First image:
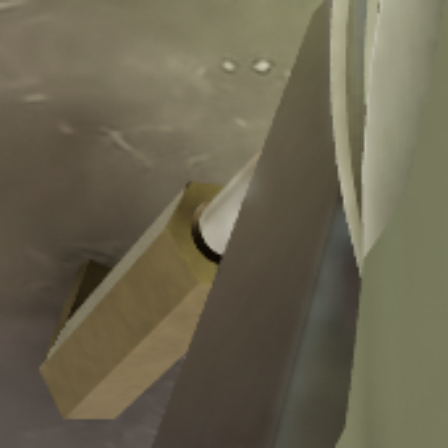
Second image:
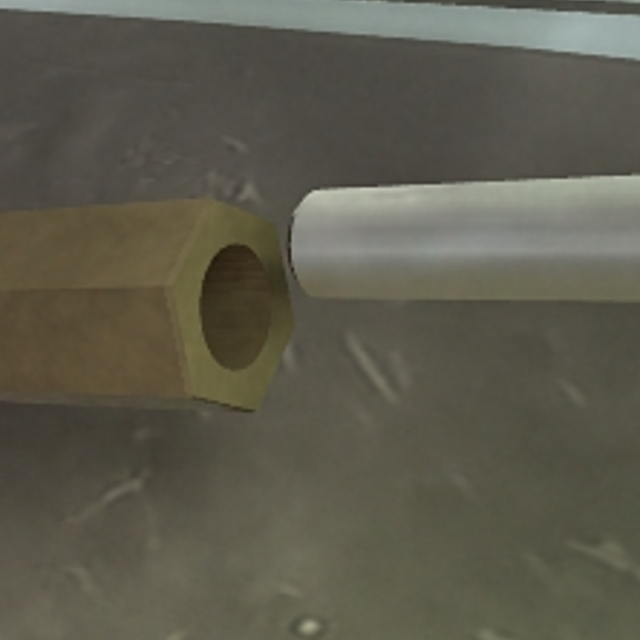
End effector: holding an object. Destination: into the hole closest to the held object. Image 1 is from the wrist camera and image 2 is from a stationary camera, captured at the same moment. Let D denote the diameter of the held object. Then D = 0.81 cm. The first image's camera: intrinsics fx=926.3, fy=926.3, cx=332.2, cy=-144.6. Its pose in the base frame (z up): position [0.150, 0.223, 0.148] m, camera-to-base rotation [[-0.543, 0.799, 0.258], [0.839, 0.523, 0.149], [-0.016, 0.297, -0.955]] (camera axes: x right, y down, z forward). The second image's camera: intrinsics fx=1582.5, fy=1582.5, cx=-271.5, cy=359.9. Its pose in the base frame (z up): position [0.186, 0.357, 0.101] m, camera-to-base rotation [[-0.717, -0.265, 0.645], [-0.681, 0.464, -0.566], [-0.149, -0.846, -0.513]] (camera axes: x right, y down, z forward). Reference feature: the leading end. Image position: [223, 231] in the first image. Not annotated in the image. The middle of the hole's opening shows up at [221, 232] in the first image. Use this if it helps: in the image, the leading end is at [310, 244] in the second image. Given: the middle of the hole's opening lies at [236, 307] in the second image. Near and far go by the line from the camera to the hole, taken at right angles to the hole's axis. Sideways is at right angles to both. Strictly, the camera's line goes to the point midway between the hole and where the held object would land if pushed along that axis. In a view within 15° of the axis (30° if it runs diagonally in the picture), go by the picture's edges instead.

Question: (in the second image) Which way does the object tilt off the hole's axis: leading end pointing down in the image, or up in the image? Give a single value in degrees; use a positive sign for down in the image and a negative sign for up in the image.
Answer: -1
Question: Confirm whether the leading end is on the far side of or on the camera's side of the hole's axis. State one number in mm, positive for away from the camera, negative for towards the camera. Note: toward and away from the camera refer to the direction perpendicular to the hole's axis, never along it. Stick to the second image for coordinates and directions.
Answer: -0.1
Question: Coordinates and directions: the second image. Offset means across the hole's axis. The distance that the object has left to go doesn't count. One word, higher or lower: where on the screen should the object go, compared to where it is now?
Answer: lower
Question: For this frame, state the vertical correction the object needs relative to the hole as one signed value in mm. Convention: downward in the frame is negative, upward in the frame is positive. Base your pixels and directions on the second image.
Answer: -4.6 mm
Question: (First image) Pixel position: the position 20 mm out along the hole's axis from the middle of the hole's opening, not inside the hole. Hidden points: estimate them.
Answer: [289, 162]
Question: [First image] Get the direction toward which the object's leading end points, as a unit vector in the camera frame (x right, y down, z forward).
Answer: [-0.53, 0.69, 0.50]
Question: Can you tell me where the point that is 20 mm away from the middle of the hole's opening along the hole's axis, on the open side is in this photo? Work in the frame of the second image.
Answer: [498, 304]
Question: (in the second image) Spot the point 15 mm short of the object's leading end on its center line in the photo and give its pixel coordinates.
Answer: [517, 240]
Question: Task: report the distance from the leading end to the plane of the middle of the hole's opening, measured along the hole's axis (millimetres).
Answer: 6.4 mm
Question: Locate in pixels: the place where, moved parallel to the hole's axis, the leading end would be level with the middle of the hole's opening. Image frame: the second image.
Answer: [234, 247]
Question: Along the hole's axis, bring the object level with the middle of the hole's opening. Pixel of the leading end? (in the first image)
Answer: [203, 252]
